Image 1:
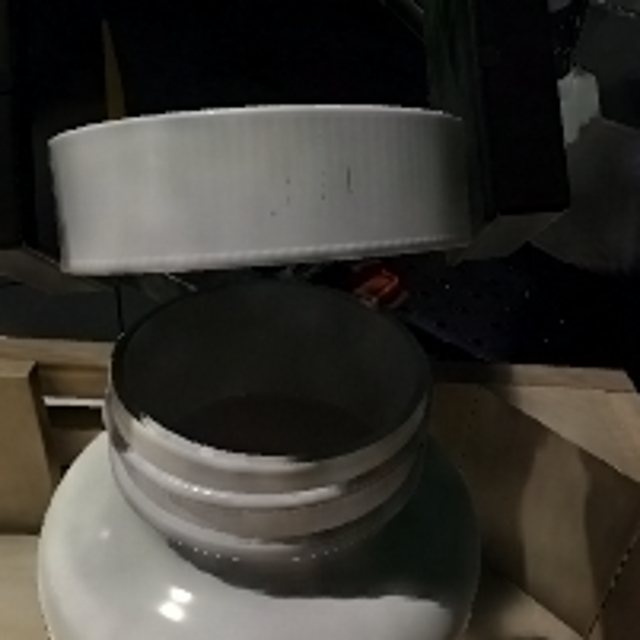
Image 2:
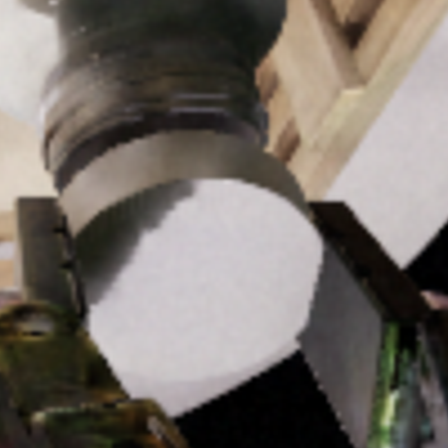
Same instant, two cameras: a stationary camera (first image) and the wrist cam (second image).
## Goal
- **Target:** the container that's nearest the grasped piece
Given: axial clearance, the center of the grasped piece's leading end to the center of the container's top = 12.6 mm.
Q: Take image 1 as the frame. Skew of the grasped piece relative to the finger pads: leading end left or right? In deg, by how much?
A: 0°
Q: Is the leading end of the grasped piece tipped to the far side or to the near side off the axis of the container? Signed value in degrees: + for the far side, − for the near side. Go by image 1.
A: -25
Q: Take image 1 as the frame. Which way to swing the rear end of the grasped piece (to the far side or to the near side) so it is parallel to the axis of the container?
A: near side
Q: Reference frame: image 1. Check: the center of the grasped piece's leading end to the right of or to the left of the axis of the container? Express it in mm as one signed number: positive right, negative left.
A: 0.0
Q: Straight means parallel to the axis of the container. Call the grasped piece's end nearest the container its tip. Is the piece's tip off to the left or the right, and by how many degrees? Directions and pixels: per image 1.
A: The right, 7°
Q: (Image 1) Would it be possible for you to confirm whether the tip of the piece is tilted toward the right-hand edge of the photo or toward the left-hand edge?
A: It is tilted toward the right-hand edge.
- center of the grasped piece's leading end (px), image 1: x=276, y=255
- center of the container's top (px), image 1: x=273, y=354
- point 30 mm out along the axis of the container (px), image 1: x=281, y=75
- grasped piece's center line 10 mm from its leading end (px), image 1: x=267, y=153
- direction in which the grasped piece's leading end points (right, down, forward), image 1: [0.07, 0.98, 0.17]
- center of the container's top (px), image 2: x=159, y=165
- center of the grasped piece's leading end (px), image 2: x=177, y=237
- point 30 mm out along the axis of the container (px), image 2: x=205, y=345
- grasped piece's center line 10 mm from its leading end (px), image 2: x=188, y=281
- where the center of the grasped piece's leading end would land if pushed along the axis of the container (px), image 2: x=158, y=165
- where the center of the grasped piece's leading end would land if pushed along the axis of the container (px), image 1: x=273, y=356
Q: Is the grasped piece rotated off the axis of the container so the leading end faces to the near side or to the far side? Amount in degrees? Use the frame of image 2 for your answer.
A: far side, 26°
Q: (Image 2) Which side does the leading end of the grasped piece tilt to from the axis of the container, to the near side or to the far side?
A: far side
